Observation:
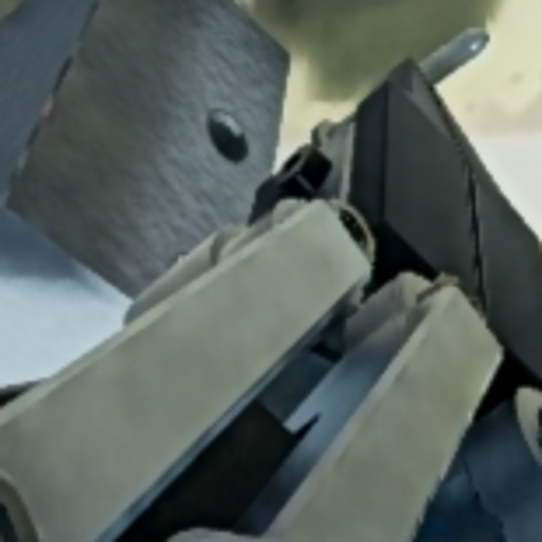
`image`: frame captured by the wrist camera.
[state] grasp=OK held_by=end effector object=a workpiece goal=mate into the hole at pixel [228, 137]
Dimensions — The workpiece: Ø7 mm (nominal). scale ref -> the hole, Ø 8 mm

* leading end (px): (321, 149)
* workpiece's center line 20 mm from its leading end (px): (421, 79)
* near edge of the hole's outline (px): (214, 145)
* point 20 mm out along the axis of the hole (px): (332, 66)
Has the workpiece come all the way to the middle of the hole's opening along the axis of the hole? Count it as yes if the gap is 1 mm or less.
no
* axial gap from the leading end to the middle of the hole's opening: 8.4 mm
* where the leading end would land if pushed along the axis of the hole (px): (279, 176)
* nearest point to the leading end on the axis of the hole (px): (270, 108)
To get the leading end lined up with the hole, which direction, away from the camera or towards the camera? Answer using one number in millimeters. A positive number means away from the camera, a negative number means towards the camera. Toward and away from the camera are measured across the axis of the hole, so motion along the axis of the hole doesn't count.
-6.5
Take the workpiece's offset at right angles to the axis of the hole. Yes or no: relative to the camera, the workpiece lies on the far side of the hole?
Yes
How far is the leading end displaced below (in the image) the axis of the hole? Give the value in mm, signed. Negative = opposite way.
9.0
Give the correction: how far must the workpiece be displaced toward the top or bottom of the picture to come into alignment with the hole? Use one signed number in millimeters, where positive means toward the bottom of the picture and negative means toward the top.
-9.0 mm
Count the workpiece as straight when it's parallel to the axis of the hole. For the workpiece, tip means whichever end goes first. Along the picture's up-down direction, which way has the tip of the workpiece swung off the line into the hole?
Downward
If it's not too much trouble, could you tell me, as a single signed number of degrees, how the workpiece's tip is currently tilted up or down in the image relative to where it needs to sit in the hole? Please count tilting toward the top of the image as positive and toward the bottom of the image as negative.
-2.0°
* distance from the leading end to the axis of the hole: 11.1 mm
